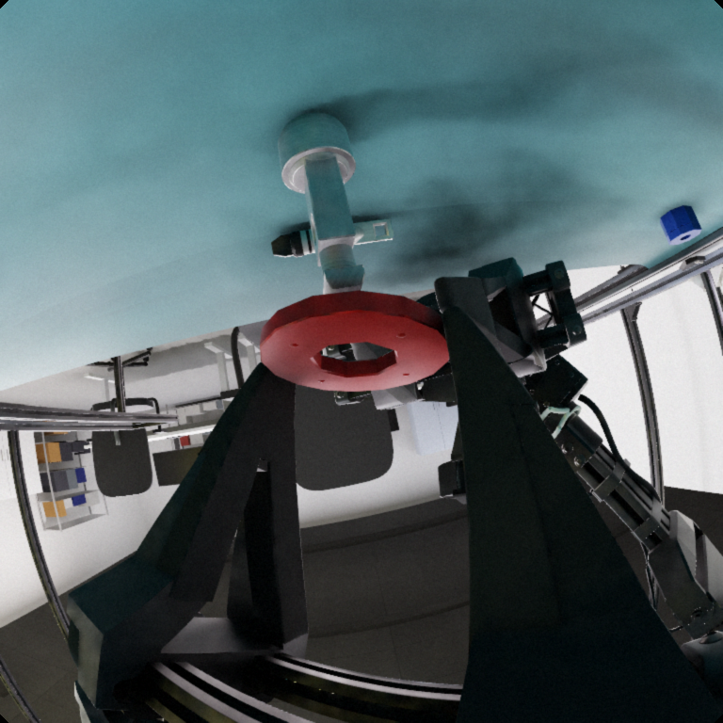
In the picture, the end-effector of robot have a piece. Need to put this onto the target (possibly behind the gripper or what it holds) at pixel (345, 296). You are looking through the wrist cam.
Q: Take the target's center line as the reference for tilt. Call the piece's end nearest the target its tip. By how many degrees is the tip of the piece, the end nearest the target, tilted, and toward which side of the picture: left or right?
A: 10° to the right
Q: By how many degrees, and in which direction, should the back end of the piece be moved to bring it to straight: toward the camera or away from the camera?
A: 15°, away from the camera
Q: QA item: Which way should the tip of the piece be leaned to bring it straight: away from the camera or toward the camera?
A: The tip should be leaned 15° toward the camera.
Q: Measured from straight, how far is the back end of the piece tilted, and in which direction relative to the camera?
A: 15°, toward the camera
